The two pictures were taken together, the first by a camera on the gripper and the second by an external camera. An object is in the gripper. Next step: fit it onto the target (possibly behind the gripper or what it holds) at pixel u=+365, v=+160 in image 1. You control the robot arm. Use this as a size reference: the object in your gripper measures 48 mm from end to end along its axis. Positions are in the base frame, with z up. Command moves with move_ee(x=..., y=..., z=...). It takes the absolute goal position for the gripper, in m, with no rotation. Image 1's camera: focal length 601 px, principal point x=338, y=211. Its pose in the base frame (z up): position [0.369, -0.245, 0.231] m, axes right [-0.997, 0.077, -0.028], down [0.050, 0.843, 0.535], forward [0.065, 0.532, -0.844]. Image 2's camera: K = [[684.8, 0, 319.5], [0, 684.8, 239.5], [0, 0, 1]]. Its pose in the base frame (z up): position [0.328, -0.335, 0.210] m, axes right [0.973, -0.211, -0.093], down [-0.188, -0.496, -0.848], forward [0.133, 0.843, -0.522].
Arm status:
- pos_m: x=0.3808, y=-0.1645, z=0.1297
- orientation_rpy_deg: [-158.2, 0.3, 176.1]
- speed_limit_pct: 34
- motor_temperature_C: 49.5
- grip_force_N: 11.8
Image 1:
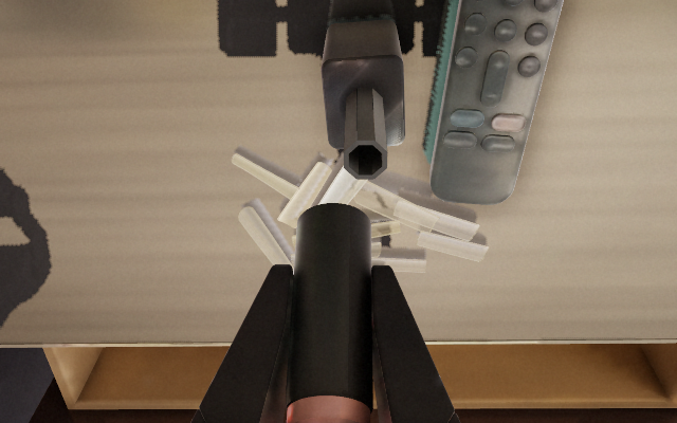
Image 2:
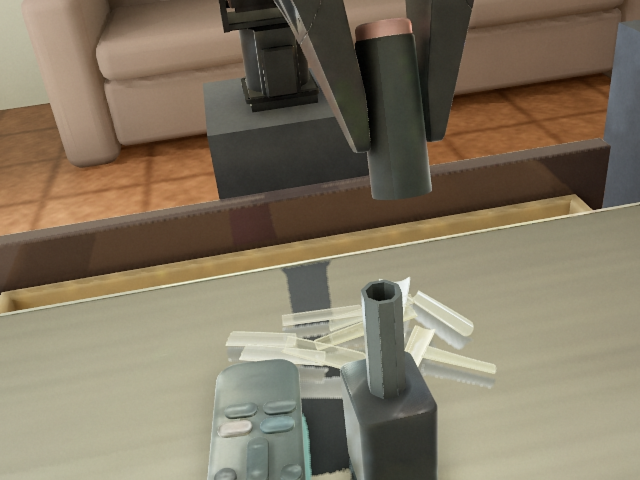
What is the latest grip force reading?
11.8 N

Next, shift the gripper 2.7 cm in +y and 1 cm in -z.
move_ee(x=0.3808, y=-0.1375, z=0.1197)

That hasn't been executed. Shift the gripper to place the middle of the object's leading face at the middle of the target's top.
move_ee(x=0.3733, y=-0.1639, z=0.0965)
